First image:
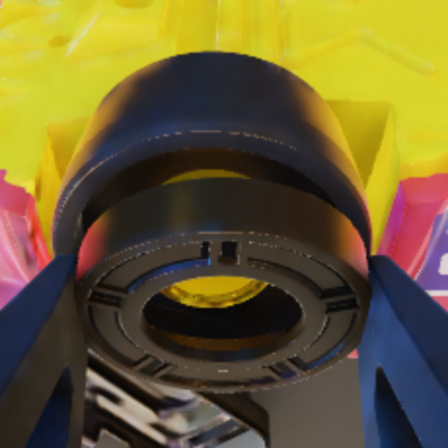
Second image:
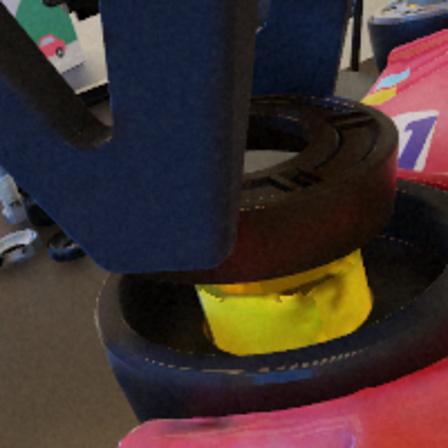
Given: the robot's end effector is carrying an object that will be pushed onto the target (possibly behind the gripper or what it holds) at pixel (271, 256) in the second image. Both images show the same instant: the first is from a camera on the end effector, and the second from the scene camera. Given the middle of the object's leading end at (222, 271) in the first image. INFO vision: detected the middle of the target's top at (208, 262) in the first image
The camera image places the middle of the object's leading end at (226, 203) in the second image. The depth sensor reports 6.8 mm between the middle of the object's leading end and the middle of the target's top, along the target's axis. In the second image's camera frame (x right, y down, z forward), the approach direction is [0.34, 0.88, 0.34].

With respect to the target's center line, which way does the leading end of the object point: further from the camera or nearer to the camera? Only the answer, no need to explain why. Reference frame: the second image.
further

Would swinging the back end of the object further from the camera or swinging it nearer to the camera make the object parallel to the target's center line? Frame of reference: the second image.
further

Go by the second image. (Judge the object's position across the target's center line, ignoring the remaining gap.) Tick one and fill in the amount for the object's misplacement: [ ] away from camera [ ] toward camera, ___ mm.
Away from camera, 4 mm

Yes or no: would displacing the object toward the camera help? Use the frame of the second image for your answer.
Yes

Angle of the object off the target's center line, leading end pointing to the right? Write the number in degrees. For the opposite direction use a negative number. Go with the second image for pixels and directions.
-9
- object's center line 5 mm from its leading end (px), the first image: (222, 301)
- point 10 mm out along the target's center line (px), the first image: (205, 312)
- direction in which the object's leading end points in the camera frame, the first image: [-0.01, -0.60, 0.80]
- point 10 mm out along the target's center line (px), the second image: (251, 184)
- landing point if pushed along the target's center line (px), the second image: (240, 249)
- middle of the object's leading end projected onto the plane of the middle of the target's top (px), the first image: (223, 237)
